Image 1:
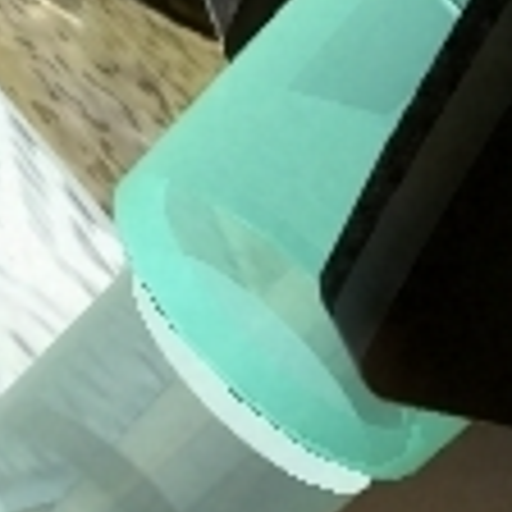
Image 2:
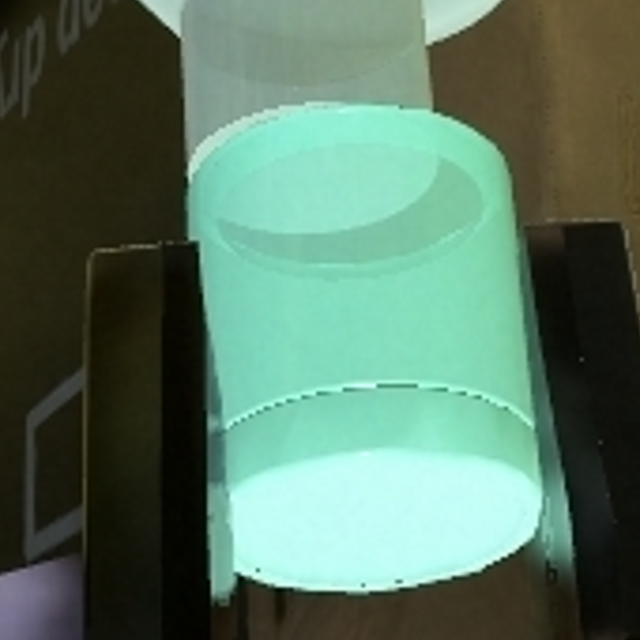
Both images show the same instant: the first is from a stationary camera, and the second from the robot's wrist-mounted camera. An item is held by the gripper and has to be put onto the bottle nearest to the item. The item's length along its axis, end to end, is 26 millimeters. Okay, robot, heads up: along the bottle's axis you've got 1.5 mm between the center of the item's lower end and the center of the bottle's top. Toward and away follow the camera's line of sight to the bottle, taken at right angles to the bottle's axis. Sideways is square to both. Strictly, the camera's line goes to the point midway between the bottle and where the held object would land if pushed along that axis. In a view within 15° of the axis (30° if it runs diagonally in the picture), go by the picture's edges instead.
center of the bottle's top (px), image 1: [253, 367]
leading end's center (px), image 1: [267, 324]
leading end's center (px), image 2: [348, 189]
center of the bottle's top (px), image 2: [313, 171]
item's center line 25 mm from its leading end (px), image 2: [374, 521]
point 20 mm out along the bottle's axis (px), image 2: [332, 430]
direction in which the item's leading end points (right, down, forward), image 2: [-0.09, -0.85, 0.51]
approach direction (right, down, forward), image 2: [-0.09, -0.86, 0.51]
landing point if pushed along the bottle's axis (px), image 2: [347, 171]
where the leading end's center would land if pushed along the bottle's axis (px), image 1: [248, 342]

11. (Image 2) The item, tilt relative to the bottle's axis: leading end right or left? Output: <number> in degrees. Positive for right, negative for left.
0

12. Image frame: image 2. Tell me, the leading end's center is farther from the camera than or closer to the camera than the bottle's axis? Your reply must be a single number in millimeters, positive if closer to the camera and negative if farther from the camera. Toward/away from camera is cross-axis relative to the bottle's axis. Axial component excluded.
0
